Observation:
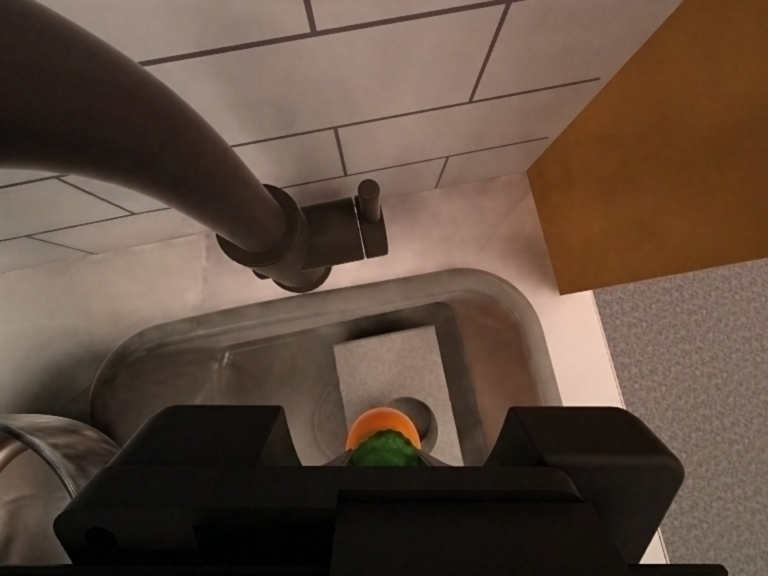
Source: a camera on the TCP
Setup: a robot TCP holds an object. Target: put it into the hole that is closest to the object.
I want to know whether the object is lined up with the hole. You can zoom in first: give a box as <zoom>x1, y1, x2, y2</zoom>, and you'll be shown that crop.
<zoom>300, 350, 470, 520</zoom>
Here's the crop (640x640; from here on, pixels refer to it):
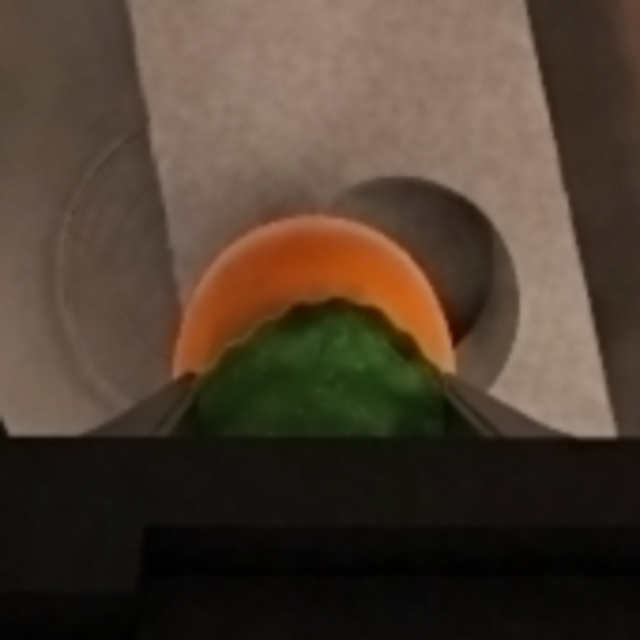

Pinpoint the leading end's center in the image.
[314, 349]

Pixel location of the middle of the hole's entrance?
[398, 302]

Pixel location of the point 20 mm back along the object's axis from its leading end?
[314, 395]

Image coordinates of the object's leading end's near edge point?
[296, 213]

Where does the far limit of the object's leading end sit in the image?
[333, 491]

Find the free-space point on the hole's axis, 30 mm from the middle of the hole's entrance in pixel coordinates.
[415, 372]

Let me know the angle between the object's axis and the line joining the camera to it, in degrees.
15

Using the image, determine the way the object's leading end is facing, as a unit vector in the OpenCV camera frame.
[0.00, 0.18, 0.98]

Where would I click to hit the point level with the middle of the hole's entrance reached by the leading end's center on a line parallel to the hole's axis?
[313, 305]

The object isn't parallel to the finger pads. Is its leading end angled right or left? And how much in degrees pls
1° right

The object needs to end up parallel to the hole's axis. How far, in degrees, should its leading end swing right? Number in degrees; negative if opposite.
0

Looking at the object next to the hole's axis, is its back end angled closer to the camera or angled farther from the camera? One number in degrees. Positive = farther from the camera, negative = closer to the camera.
-3

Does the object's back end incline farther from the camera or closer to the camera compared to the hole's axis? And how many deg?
3° closer
